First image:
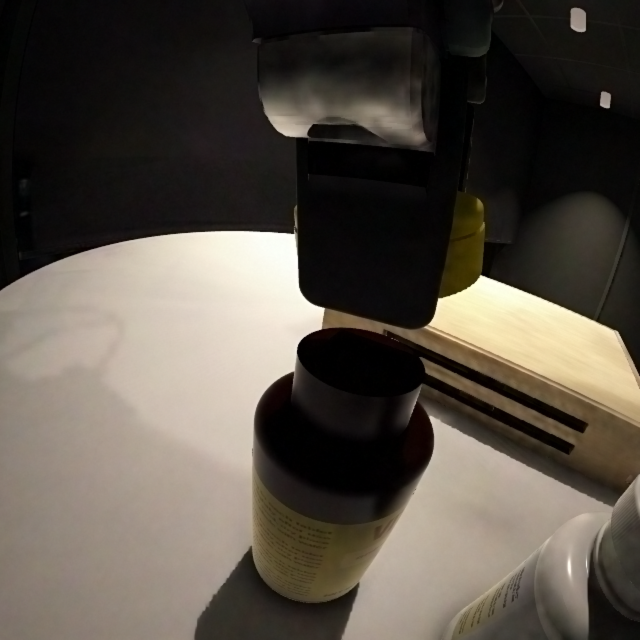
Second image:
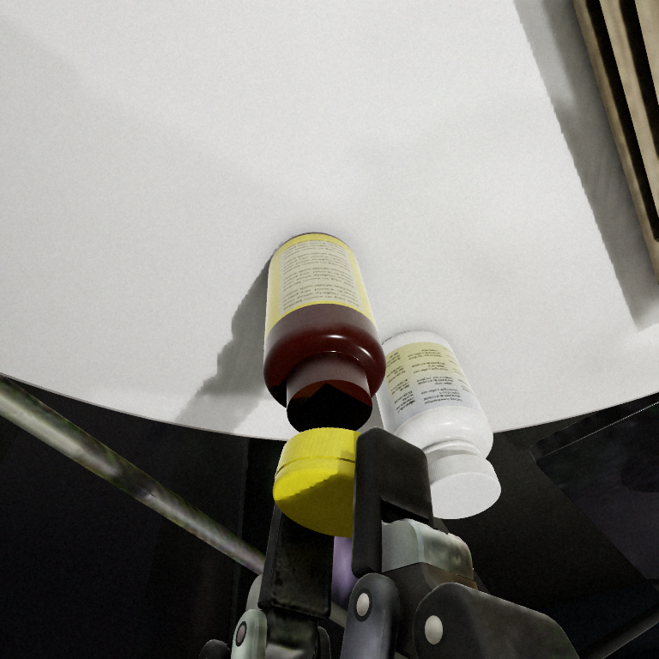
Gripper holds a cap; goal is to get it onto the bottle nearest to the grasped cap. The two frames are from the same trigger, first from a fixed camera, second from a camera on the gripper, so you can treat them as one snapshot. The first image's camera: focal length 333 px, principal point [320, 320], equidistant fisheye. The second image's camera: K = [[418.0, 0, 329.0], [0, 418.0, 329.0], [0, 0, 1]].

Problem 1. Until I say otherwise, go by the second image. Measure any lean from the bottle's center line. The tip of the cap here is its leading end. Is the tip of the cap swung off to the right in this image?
Yes.
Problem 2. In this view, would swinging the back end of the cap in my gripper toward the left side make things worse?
Yes
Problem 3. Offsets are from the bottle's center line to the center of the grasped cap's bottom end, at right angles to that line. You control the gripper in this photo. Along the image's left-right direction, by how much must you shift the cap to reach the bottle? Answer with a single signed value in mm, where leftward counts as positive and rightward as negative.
+1.9 mm
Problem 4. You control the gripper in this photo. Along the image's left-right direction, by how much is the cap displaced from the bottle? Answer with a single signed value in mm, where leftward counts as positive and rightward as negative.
-1.9 mm
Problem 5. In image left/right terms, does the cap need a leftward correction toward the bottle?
Yes
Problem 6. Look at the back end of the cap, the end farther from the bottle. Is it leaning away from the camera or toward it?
Away
